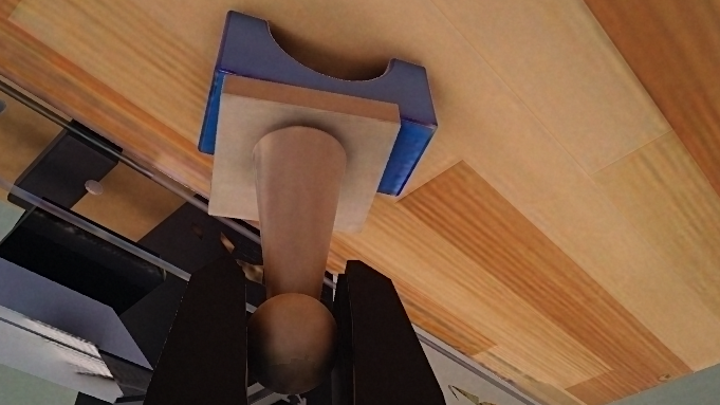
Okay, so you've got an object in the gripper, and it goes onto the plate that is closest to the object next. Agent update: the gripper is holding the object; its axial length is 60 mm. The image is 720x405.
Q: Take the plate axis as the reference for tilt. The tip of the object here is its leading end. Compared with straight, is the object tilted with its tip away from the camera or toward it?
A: It's tilted with its tip toward the camera.

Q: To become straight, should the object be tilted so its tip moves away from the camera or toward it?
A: It should be tilted so its tip moves away from the camera.

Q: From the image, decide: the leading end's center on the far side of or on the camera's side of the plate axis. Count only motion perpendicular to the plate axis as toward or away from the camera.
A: Camera's side

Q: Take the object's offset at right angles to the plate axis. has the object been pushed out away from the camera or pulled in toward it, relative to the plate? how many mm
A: pulled in toward the camera, 8.1 mm
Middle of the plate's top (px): (298, 173)
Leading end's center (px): (299, 157)
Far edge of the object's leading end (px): (298, 185)
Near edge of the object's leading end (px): (300, 124)
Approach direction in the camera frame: [-0.04, -0.72, 0.70]
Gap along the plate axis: 2.6 mm
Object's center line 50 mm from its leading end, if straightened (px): (292, 326)
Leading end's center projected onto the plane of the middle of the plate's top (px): (299, 150)
